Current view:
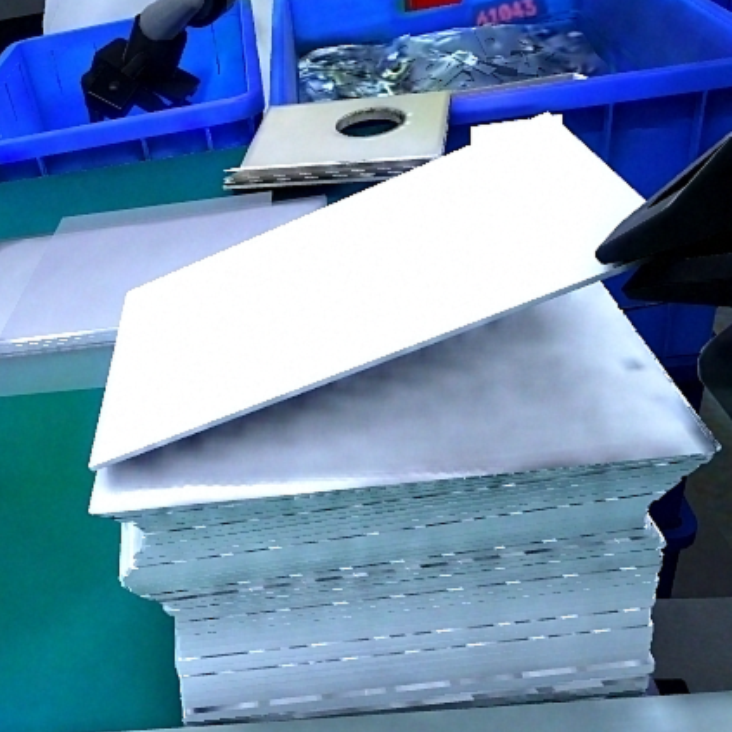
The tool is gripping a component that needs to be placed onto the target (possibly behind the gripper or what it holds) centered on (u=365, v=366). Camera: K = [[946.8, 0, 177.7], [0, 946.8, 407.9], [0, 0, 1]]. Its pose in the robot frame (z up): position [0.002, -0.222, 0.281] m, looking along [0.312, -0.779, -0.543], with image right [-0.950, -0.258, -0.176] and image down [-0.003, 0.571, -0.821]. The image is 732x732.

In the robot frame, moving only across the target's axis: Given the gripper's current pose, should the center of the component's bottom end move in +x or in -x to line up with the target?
-x

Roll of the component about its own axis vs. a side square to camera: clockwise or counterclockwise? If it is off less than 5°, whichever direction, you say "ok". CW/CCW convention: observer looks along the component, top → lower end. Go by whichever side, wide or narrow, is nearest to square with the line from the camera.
ok

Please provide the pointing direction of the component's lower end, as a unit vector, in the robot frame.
[-0.27, -0.02, -0.96]

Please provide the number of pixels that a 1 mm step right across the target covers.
3.4

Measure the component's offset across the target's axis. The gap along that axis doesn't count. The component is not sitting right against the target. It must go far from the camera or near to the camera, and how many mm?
Near to the camera, by 12.3 mm.

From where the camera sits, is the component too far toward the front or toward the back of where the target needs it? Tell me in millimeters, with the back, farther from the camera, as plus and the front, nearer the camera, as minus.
+12.3 mm

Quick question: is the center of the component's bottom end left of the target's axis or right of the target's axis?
left

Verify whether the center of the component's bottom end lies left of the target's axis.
yes

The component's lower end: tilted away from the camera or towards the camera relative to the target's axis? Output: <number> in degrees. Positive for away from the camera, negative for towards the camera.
-1.0

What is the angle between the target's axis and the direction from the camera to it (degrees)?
57.9°

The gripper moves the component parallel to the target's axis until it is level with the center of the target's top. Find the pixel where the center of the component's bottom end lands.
(348, 346)

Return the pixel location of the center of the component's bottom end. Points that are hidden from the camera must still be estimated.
(342, 277)

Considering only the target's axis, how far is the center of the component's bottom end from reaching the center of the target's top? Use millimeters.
23.6 mm

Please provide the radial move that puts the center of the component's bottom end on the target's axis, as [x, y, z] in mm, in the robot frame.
[-6.2, 11.5, 0.0]

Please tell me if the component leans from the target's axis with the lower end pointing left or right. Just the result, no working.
right

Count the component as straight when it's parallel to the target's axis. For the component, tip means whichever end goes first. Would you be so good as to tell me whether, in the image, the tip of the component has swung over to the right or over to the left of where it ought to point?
It has swung 15.8° over to the right.

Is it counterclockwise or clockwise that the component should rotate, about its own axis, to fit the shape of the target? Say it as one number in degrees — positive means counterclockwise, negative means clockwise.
-1.4

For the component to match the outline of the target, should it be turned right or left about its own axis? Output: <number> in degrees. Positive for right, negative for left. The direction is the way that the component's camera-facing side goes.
-1.4
